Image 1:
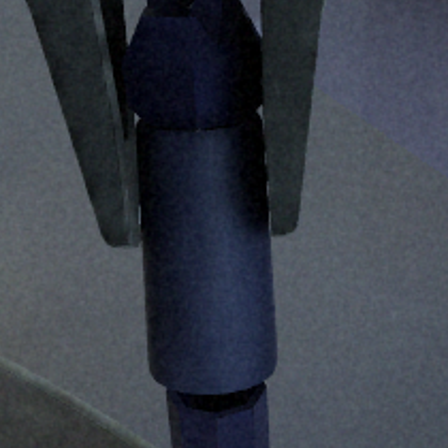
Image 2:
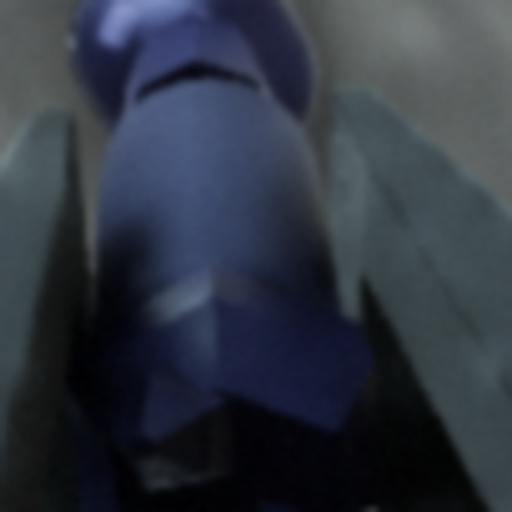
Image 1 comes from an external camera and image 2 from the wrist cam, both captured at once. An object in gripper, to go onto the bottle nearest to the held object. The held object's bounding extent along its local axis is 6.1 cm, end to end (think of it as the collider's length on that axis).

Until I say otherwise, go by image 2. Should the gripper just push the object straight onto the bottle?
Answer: No. Swing the object's rear end 8° up in the image, pivoting on its leading end. Shift the object 0.6 mm left and 3.3 mm up in the image. Then push it straight on.
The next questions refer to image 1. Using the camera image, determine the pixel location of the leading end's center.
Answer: (213, 365)
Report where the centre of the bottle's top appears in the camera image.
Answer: (216, 388)
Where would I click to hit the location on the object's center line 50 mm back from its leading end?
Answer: (194, 45)
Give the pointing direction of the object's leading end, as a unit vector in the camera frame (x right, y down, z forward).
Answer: [0.05, 0.90, 0.43]
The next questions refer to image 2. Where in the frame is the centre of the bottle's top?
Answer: (201, 140)
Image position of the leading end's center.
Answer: (208, 178)
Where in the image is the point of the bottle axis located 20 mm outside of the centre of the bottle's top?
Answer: (204, 189)
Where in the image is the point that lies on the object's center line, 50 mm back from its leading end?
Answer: (226, 454)
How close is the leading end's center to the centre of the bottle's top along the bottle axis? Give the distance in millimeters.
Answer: 2.2 mm
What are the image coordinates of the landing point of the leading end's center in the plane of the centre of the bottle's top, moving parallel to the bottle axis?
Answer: (207, 173)
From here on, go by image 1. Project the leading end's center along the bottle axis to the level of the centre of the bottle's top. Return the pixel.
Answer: (214, 376)
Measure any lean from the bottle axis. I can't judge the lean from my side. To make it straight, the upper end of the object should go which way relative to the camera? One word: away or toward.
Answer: toward
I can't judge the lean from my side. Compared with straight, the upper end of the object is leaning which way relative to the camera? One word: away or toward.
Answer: away
